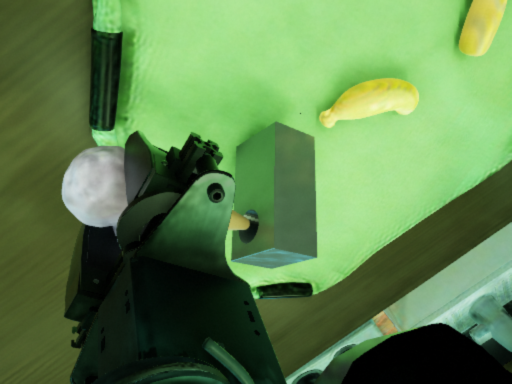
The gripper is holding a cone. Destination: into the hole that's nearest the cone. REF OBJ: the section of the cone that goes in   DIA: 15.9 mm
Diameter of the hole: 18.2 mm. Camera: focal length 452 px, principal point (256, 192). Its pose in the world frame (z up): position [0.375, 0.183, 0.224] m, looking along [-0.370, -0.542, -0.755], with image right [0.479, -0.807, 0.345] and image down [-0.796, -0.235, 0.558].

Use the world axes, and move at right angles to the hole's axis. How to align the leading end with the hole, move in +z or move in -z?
-z

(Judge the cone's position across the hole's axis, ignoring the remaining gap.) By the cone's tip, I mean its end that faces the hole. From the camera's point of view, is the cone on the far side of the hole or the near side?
The near side

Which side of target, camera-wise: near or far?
Near.

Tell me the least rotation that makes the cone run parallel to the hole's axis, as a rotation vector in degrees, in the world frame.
[-2, 0, 2]

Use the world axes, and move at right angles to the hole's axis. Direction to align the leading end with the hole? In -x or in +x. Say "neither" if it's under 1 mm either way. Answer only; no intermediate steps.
-x

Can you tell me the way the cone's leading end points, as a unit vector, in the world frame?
[-0.04, -1.00, -0.03]

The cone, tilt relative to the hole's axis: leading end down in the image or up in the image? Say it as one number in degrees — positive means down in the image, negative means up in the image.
1

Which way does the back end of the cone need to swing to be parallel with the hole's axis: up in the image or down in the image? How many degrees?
Down, 1 deg

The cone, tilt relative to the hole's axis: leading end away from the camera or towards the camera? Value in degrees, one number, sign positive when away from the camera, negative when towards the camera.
3
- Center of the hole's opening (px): (248, 226)
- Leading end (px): (248, 224)
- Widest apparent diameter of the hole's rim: 35 px
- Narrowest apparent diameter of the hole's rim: 19 px
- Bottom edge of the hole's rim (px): (244, 243)
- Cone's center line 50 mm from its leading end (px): (161, 201)
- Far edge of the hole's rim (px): (239, 224)
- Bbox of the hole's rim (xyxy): [238, 209, 258, 243]
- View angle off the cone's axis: 54 deg
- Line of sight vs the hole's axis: 57 deg
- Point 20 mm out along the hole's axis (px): (215, 218)
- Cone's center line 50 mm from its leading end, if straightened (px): (158, 203)
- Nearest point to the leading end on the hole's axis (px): (244, 225)
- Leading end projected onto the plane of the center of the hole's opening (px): (252, 225)
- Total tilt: 3 deg
